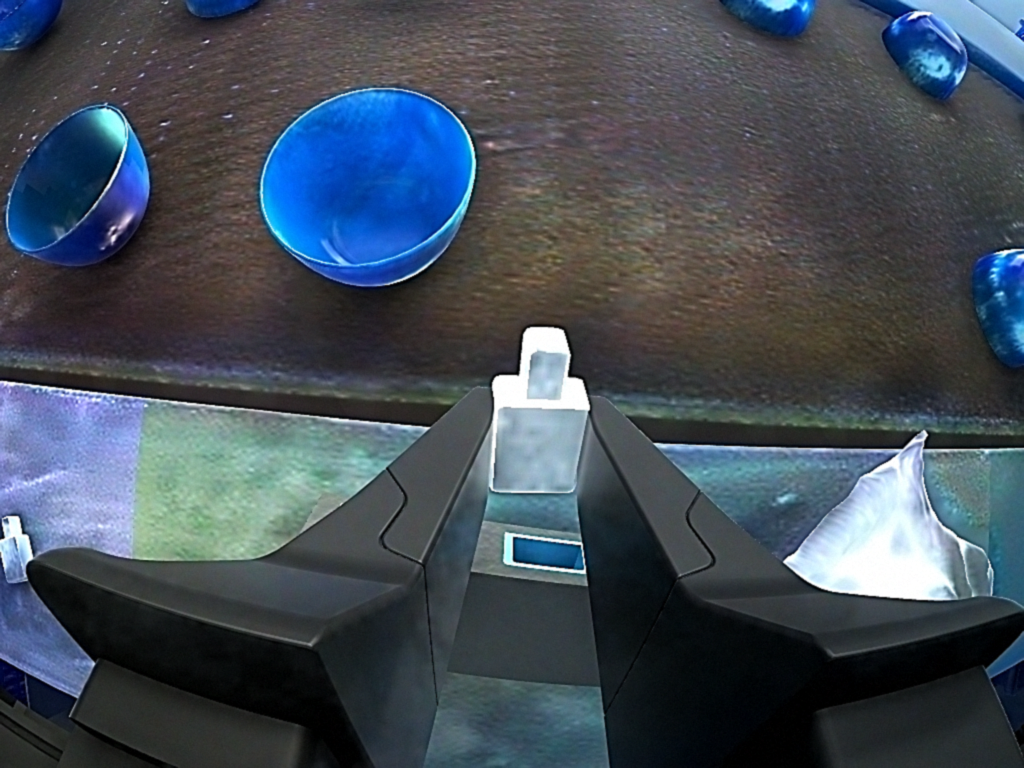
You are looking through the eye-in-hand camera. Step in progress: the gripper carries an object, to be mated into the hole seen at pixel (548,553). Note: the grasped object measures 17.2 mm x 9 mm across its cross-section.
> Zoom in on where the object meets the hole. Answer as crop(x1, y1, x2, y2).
crop(140, 248, 660, 768)
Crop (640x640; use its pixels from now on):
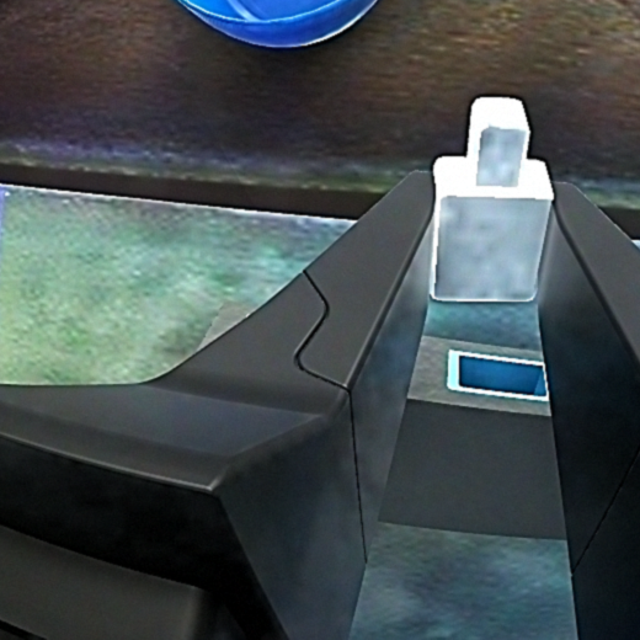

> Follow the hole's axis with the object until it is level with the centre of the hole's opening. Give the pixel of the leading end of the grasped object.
[451, 408]

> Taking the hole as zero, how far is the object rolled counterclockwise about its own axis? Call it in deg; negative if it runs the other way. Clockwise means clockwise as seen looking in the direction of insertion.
5

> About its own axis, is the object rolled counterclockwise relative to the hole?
Yes

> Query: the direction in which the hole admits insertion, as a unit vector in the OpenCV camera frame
[-0.17, 0.91, 0.38]

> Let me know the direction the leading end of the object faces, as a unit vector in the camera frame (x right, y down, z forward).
[-0.07, 0.84, 0.54]

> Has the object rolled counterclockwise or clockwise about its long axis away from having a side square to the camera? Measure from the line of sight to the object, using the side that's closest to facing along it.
Counterclockwise

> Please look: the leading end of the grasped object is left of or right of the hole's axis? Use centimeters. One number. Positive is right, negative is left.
-0.80

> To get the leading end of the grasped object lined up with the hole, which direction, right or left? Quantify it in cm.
Right, 0.80 cm

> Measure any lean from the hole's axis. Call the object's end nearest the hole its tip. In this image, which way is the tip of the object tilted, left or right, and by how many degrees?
Right, 3 degrees

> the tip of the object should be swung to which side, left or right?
left

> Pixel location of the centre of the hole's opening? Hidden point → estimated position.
[502, 376]

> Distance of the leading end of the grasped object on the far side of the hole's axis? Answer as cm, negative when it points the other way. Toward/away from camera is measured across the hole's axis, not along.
-1.33

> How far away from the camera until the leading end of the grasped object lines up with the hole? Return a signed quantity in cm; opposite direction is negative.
1.33

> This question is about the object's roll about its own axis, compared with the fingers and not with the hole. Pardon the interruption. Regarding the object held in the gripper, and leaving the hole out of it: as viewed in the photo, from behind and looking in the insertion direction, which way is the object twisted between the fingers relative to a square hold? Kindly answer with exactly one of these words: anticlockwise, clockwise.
anticlockwise

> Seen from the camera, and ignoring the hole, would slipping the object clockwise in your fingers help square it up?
Yes

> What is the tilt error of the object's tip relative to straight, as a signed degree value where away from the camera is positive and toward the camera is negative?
+11°

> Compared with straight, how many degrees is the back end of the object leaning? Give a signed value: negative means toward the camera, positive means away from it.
-11°

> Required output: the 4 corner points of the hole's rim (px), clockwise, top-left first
[459, 354], [543, 365], [547, 397], [458, 386]

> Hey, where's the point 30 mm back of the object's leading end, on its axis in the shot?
[500, 124]

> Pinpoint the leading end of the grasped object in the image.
[480, 284]
